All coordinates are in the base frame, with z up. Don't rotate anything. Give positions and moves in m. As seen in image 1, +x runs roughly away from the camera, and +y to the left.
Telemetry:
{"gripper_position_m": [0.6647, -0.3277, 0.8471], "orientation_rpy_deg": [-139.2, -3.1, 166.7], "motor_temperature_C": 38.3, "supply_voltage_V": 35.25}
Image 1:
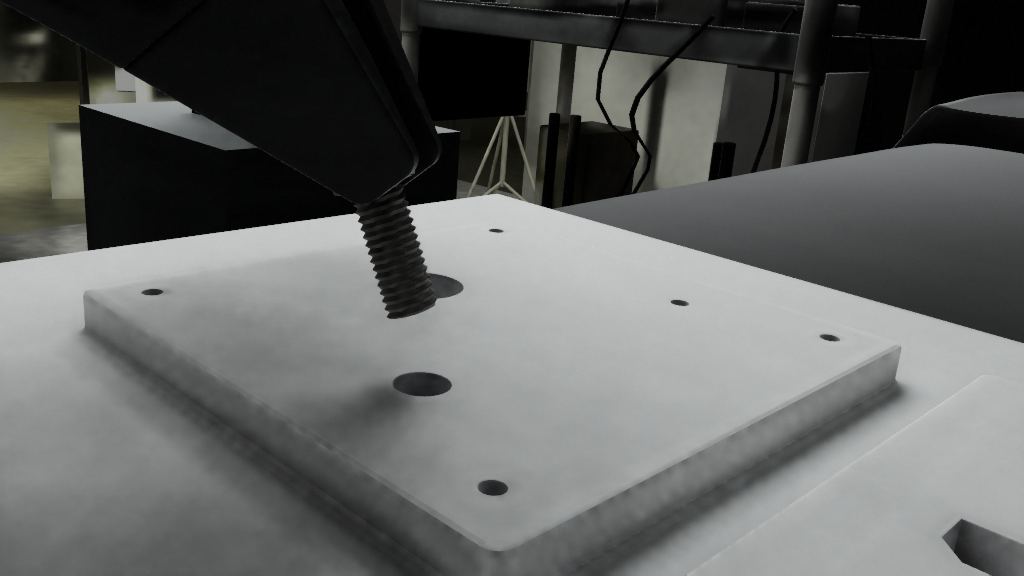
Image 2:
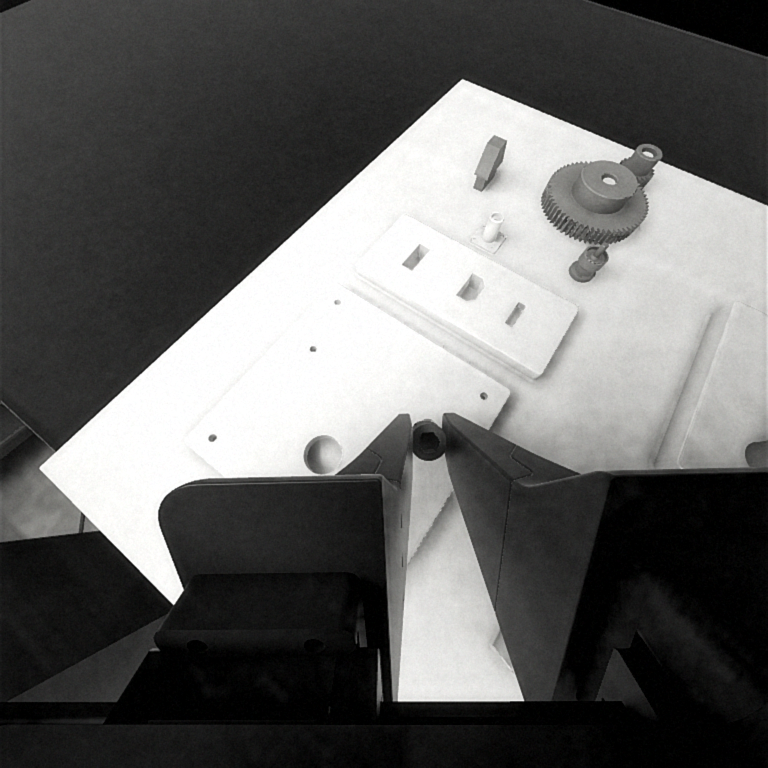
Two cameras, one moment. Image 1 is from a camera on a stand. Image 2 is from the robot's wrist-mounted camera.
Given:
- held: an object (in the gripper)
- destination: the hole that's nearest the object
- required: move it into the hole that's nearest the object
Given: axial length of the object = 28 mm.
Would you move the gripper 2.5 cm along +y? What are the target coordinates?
[0.6647, -0.3027, 0.8471]
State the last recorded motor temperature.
38.3 C
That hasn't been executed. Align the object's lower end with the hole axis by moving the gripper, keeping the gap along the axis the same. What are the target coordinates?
[0.6594, -0.3296, 0.8471]
